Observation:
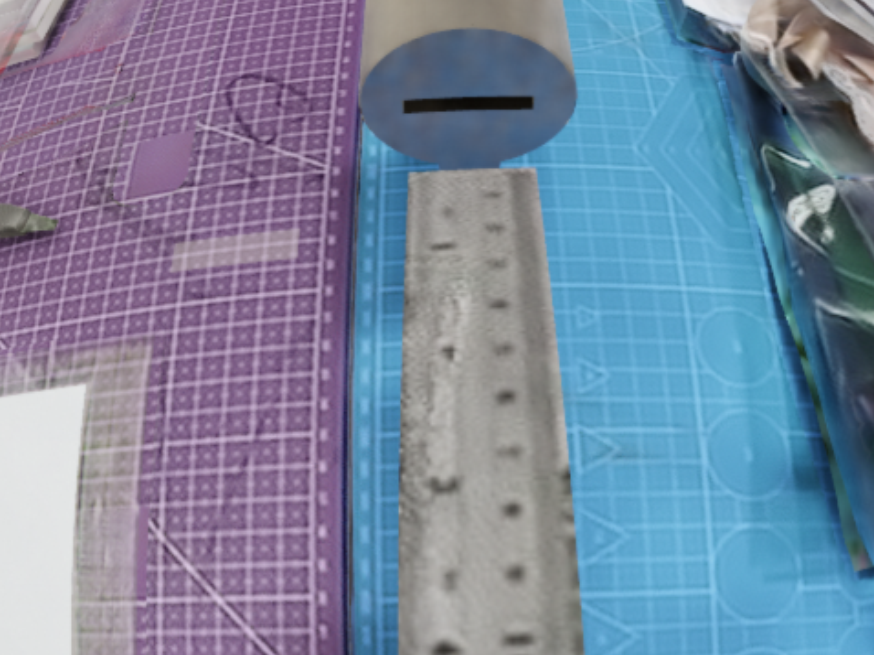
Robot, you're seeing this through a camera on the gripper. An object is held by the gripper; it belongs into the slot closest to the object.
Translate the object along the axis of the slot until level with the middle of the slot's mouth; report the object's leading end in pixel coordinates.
(468, 92)
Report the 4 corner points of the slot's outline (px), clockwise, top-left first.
(401, 100), (534, 96), (533, 109), (403, 113)
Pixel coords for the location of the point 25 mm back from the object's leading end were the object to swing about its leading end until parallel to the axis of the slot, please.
(476, 271)
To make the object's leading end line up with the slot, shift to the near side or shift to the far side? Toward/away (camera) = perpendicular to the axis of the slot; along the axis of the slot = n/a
Far side
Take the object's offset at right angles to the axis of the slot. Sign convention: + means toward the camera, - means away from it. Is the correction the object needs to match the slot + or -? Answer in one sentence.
The correction is -.
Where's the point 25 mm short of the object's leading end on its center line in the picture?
(475, 254)
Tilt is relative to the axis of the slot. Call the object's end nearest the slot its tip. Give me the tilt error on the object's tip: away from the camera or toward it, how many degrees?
Away from the camera, 13°
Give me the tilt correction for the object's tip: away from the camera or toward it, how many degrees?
Toward the camera, 13°
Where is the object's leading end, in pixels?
(472, 171)
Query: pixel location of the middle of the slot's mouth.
(468, 103)
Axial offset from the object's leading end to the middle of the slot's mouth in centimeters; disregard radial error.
2.38 cm
